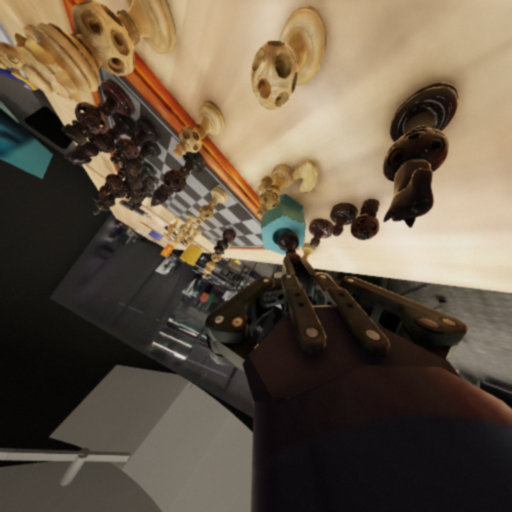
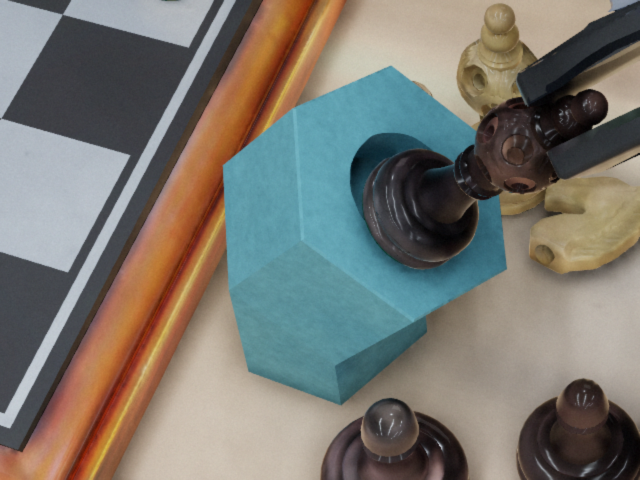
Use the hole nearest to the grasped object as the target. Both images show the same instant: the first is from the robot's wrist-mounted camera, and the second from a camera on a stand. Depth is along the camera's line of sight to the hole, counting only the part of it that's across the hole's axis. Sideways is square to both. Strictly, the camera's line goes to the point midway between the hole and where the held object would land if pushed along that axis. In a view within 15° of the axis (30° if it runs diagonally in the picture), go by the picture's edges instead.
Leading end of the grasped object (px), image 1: [288, 240]
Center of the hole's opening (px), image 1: [283, 237]
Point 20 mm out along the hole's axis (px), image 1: [284, 246]
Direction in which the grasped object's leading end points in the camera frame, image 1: [0.04, -0.65, 0.76]
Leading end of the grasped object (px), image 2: [410, 213]
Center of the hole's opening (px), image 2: [403, 189]
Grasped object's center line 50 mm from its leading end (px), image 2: [543, 132]
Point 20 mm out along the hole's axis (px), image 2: [450, 157]
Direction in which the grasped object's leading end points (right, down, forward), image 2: [-0.52, 0.33, 0.79]
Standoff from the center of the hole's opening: 2.4 mm
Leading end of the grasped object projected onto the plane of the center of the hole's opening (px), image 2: [405, 217]
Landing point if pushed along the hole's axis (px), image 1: [287, 239]

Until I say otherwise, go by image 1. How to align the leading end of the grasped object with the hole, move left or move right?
Left

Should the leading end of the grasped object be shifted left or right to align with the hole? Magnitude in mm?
Left, 5.6 mm

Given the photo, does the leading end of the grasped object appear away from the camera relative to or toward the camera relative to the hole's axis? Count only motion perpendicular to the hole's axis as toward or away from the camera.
Away

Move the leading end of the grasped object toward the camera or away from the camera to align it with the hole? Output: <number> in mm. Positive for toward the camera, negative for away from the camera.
+4.3

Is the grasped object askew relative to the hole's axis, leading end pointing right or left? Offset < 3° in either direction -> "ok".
ok

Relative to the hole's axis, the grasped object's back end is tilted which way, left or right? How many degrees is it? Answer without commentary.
Right, 1°

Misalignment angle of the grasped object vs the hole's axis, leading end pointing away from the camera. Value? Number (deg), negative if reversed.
+1
